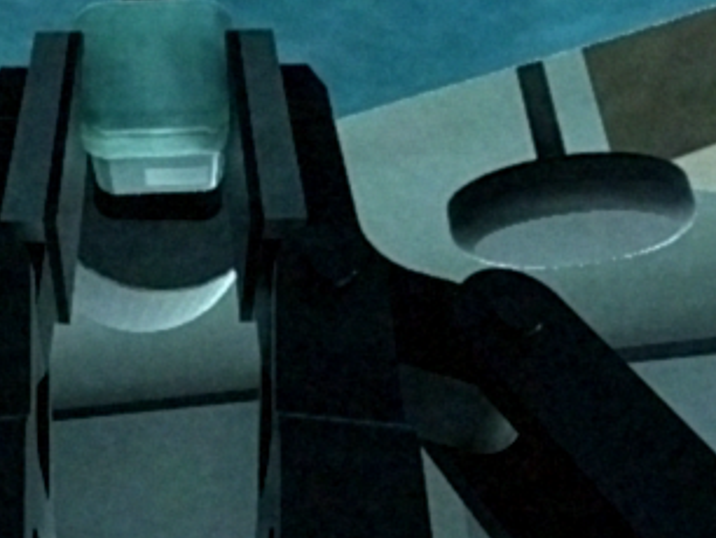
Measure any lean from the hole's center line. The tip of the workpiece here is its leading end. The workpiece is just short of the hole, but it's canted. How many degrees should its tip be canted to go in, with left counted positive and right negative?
+8°
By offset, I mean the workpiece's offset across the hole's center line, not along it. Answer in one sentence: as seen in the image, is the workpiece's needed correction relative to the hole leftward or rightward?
Its needed correction is rightward.
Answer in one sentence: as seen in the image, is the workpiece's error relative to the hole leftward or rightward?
Its error is leftward.
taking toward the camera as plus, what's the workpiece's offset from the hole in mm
+3 mm
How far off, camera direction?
3 mm too close to the camera.
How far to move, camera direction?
3 mm away from the camera.
